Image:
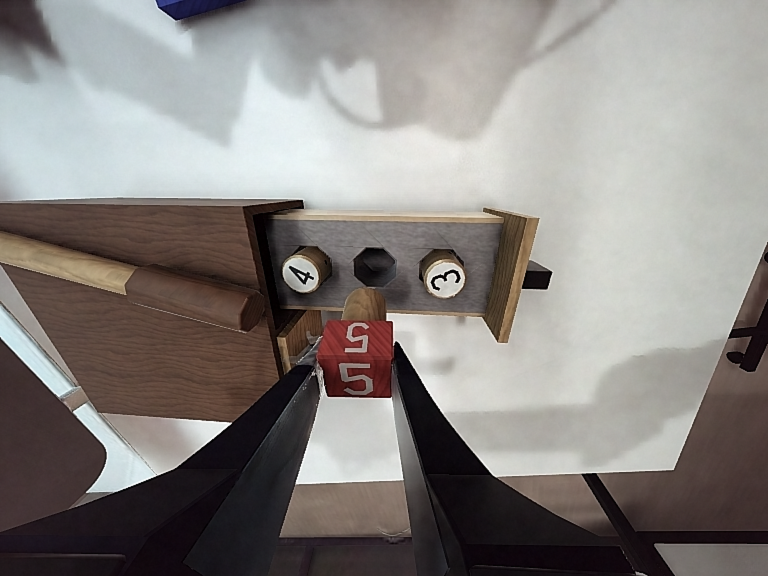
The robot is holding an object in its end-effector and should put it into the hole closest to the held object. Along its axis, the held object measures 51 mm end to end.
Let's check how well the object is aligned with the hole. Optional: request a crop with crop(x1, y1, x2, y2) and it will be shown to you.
crop(260, 210, 450, 400)
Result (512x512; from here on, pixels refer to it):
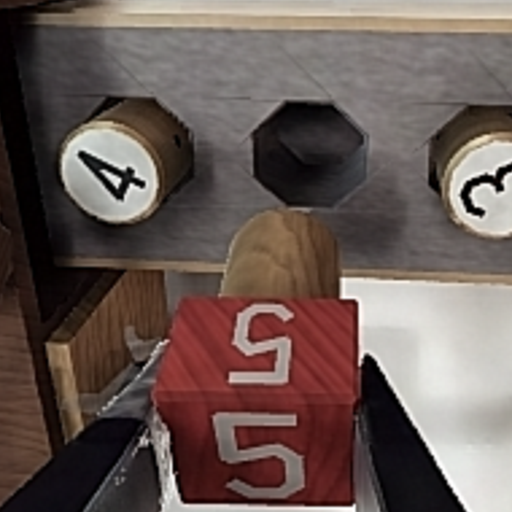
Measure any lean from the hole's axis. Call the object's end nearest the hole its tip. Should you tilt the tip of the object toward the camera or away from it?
away
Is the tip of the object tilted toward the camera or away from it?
toward
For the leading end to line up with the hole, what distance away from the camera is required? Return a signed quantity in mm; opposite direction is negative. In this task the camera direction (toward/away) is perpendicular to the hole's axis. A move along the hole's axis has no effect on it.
-12
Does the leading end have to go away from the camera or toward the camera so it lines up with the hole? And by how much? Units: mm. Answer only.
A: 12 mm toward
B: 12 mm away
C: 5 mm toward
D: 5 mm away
A
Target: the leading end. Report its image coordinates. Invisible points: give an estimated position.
(287, 246)
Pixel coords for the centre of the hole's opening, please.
(310, 157)
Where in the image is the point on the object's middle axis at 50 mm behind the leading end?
(262, 452)
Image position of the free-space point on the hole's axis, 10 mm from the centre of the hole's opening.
(305, 171)
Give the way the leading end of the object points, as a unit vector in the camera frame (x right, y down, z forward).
[0.02, -0.60, 0.80]
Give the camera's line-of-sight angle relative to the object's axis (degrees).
40.4°
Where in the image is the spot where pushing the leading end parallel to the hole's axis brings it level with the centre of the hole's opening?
(301, 201)
